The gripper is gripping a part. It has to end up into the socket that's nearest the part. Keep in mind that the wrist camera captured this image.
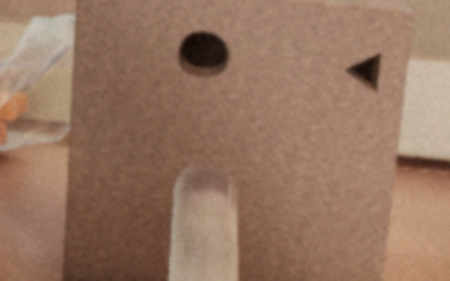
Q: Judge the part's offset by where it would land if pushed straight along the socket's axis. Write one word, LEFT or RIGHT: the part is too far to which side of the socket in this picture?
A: RIGHT
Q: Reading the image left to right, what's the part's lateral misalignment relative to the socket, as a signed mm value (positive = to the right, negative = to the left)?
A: +3 mm
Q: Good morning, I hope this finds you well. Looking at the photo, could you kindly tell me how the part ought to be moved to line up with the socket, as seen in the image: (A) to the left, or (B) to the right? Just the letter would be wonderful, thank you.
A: A
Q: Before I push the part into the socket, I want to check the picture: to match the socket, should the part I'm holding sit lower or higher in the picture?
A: higher
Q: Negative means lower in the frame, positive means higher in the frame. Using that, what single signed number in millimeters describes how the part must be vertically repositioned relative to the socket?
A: +5 mm
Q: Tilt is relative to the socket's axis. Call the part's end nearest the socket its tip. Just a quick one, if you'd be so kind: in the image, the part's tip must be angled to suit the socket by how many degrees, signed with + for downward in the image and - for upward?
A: +17°
